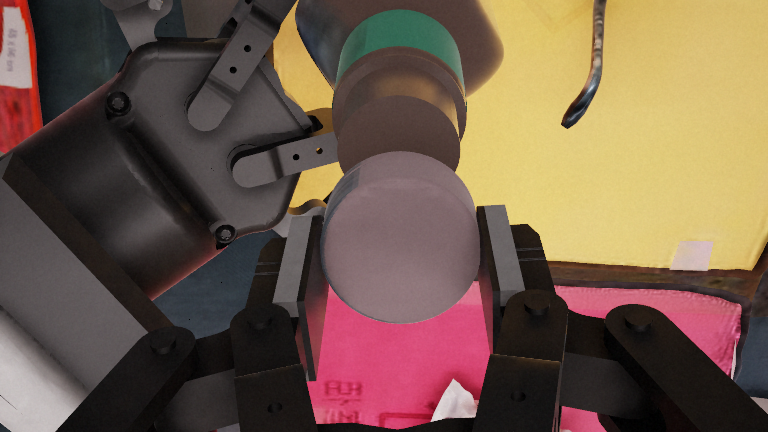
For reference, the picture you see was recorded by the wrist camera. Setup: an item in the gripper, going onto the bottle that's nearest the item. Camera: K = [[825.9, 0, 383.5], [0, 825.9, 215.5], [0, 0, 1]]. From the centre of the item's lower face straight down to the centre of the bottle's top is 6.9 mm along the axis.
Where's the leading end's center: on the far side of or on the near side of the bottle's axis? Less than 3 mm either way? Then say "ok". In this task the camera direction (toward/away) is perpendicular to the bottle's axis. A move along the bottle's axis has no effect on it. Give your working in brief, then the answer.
Leading end at [400, 223], bottle at [398, 152]
Gap along the axis ≈ 6.9 mm
Pushed straight on, it lands at [400, 209]
Its miss has a component of 56.7 px to the far side
Scale that way ≈ 3.33 px/mm
Offset = 56.7 / 3.33 = 17.0 mm
Answer: Far side

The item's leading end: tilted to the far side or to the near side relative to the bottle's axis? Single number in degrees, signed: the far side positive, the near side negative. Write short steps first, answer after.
If it were straight, the item would be seen about 32° from end-on
It's seen about 22° from end-on
Its rear end leans 32 - 22 = 10° to the near side, so its leading end points to the far side
Answer: 10
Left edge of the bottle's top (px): [336, 153]
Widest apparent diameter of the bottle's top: 123 px
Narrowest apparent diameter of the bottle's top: 109 px
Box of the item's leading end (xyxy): [325, 150, 476, 290]
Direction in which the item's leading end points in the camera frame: [0.02, -0.37, 0.93]
